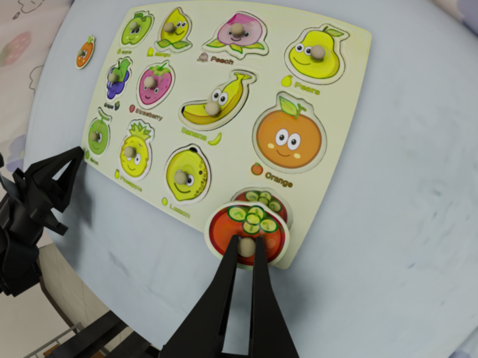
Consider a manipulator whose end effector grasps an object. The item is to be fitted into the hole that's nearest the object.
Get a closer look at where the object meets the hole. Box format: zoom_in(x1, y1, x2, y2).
zoom_in(170, 160, 300, 290)
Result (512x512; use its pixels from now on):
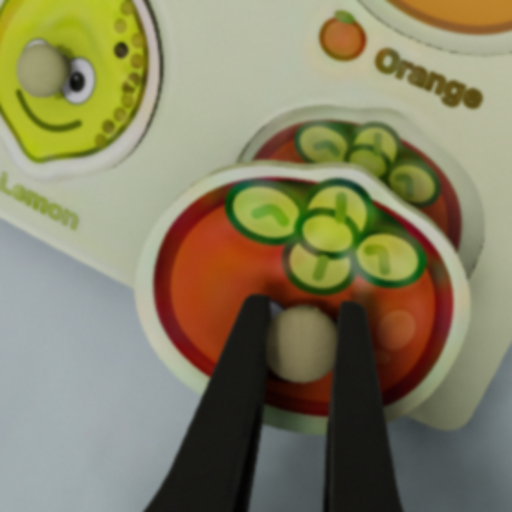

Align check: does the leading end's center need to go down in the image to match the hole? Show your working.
Leading end at (302, 297), hole at (350, 222)
Gap along the axis ≈ 38.7 mm
Pushed straight in, it lands at (347, 231)
Its miss has a component of 9.3 px down in the image
Scale that way ≈ 4.62 px/mm
Offset = 9.3 / 4.62 = 2.0 mm
Final answer: No

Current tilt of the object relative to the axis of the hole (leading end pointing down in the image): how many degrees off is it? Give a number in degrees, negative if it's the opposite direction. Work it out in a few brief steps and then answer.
Leading end at (302, 297)
10 mm back along its center line: (297, 323)
If it were straight, that would be at (286, 320)
The difference has a component of 2.5 px down in the image
At about 6.02 px/mm, that's 2.5 / 6.02 = 0.4 mm
Its tail end leans asin(0.4 / 10) = 2° that way, so its leading end points up in the image
Final answer: -2

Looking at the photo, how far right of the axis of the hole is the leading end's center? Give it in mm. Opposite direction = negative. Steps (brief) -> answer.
Leading end at (302, 297), hole at (350, 222)
Gap along the axis ≈ 38.7 mm
Pushed straight in, it lands at (347, 231)
Its miss has a component of 2.8 px left
Scale that way ≈ 4.76 px/mm
Offset = 2.8 / 4.76 = 0.6 mm
Final answer: -0.6

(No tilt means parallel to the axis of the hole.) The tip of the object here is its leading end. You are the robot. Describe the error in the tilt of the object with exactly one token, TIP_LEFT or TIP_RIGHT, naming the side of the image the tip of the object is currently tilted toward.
TIP_LEFT

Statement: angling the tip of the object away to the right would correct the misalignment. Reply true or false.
true

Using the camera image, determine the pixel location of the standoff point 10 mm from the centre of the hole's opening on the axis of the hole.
(341, 236)

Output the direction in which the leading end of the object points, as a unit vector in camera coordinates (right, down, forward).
[0.10, -0.14, 0.99]

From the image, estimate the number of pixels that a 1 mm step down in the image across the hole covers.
4.6

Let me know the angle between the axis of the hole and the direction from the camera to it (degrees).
19°

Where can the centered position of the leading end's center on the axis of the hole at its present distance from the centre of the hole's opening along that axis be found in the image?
(305, 286)
